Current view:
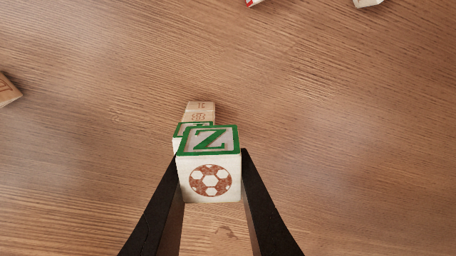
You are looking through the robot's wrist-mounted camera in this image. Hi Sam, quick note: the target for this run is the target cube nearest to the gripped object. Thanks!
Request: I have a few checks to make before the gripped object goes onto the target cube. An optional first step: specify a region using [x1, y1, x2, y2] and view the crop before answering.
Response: [130, 70, 280, 220]
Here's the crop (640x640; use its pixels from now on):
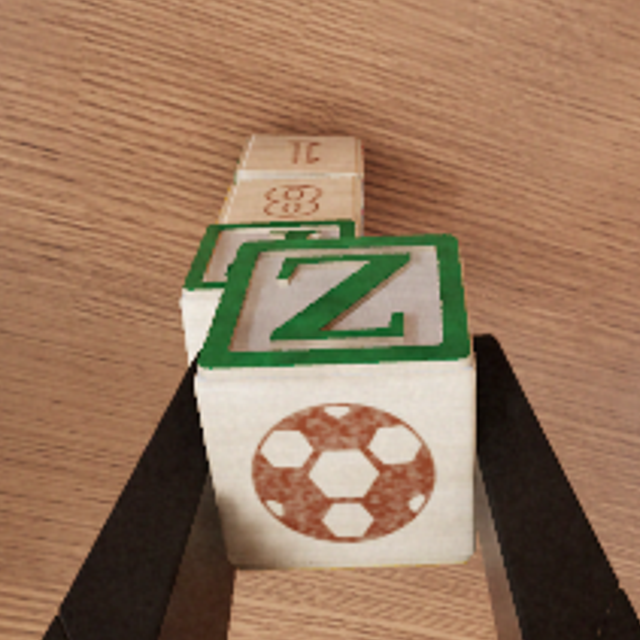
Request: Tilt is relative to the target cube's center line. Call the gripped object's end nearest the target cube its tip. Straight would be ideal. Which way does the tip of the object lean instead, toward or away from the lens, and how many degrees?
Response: Toward the lens, 4°
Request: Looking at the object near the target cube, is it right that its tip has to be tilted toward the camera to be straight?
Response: No
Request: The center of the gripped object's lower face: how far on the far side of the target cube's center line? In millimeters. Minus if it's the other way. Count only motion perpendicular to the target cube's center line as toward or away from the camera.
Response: -21
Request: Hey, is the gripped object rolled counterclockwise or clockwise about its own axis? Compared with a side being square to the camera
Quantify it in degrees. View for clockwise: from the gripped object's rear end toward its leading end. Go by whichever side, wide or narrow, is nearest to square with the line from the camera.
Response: counterclockwise, 8°
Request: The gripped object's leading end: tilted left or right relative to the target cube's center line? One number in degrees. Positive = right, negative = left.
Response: 3
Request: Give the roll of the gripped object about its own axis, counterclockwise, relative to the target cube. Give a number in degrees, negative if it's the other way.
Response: 2
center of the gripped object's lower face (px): (356, 329)
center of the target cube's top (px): (275, 365)
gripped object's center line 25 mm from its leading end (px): (345, 448)
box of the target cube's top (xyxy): [177, 284, 364, 440]
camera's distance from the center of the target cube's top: 15.1 cm
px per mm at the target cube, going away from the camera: 4.9
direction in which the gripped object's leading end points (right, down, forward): [-0.02, -0.47, 0.88]
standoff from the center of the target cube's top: 22 mm
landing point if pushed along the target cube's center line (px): (354, 262)
